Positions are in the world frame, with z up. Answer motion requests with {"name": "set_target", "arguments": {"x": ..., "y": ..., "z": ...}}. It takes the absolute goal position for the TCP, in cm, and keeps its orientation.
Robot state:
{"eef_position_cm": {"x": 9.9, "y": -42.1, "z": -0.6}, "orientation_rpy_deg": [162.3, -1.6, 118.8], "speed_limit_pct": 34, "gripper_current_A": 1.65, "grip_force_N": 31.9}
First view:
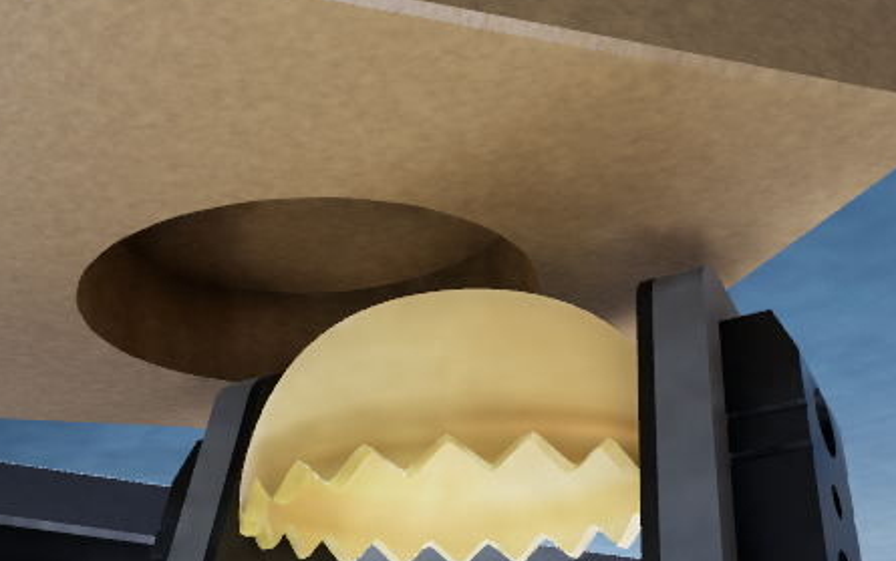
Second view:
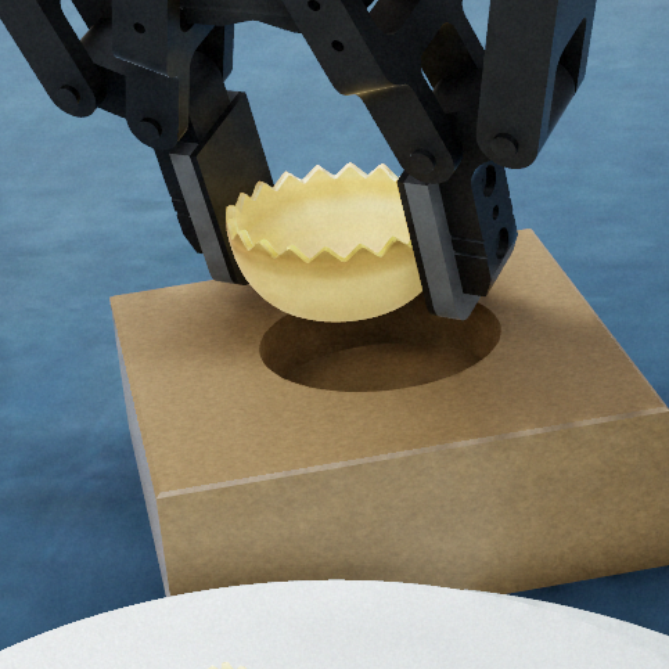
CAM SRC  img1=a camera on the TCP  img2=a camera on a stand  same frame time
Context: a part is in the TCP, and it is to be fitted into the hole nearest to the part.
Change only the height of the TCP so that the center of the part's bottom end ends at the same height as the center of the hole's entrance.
{"name": "set_target", "arguments": {"x": 9.9, "y": -42.1, "z": -0.9}}
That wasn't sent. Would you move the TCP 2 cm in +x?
{"name": "set_target", "arguments": {"x": 11.9, "y": -42.1, "z": -0.6}}
